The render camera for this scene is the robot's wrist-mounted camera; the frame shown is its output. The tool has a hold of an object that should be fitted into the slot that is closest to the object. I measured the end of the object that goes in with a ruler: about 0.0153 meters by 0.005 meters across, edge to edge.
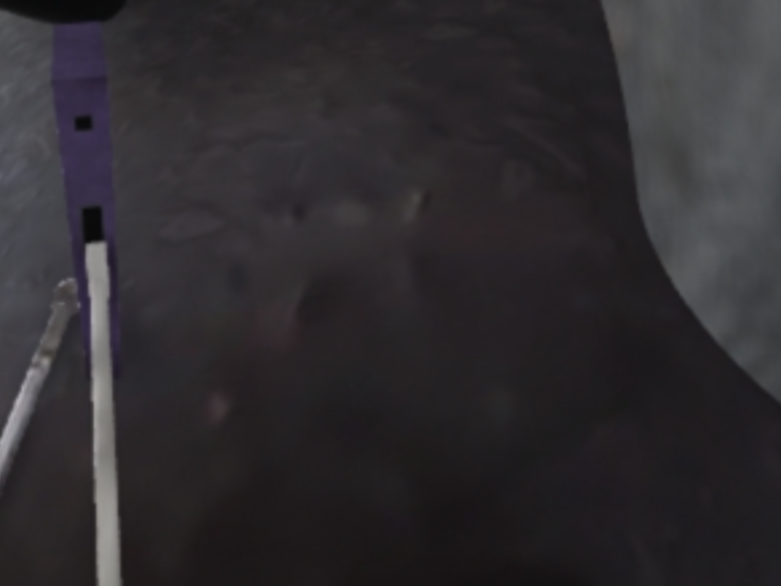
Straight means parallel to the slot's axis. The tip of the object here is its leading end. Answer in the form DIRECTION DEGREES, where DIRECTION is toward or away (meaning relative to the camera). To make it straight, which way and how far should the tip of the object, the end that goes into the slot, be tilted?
toward 2

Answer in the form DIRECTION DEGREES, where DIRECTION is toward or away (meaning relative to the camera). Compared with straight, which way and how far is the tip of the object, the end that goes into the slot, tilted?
away 2

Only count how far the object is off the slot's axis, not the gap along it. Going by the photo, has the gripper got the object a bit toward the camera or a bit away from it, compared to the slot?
A bit away from the camera, 4 mm.

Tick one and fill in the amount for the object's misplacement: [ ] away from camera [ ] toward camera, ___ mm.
Away from camera, 4 mm
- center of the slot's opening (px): (92, 229)
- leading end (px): (97, 253)
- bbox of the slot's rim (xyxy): [80, 206, 104, 250]
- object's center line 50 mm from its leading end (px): (102, 394)
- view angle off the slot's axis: 39°
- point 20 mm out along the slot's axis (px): (95, 277)
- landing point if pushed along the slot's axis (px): (96, 239)
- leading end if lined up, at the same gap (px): (93, 242)
